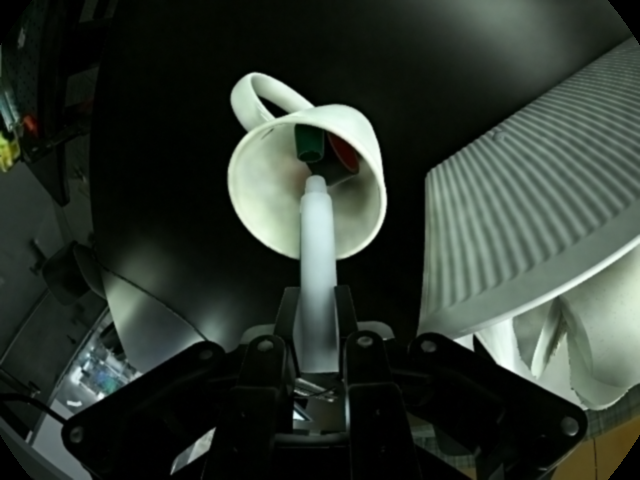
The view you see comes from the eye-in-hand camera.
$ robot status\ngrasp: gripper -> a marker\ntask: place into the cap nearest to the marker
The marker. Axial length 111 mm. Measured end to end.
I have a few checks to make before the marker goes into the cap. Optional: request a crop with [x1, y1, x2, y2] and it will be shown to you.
[260, 140, 390, 270]
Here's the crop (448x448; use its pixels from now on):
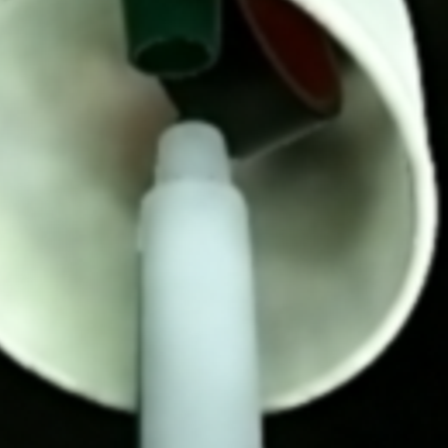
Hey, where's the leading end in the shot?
[191, 110]
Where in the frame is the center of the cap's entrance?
[173, 57]
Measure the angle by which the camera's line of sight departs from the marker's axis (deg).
49
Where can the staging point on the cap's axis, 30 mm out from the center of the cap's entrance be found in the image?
[177, 217]
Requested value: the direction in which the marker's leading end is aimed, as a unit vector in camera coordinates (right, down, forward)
[-0.03, -0.90, 0.44]
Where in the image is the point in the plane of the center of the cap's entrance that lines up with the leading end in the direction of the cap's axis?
[189, 66]
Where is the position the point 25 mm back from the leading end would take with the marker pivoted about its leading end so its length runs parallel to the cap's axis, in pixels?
[195, 245]
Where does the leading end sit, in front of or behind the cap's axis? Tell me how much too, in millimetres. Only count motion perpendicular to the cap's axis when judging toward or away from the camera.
3.5 mm behind
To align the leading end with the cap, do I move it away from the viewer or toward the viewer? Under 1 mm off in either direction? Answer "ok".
toward
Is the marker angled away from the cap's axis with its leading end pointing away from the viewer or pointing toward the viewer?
away
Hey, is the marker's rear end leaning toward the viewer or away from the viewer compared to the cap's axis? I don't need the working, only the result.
toward
